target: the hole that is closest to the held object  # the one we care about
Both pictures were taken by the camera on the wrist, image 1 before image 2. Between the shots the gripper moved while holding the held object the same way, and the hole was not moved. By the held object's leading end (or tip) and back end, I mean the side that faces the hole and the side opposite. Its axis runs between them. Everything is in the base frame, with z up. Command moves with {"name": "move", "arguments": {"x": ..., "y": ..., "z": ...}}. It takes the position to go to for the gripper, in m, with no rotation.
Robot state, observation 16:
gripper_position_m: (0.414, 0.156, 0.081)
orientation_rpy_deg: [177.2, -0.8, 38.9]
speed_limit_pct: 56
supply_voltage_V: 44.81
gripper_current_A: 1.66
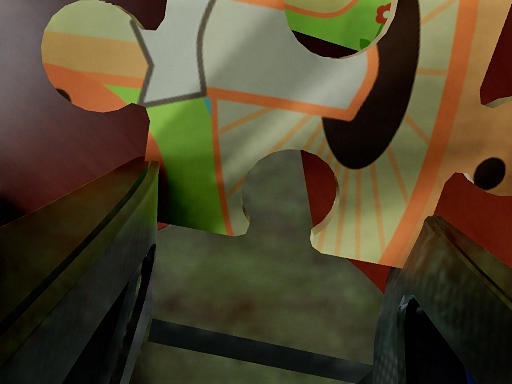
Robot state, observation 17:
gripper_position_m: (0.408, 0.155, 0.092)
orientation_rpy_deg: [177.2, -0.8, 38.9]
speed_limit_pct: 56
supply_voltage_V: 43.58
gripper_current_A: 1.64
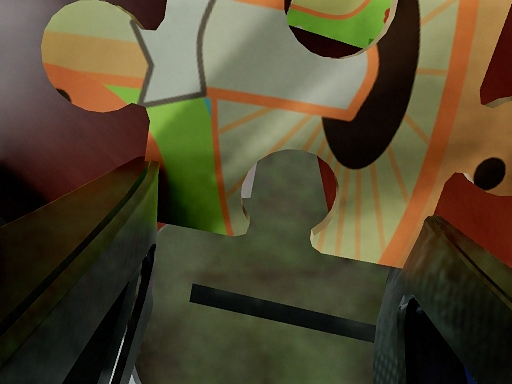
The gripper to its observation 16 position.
{"name": "move", "arguments": {"x": 0.414, "y": 0.156, "z": 0.081}}

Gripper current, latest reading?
1.64 A
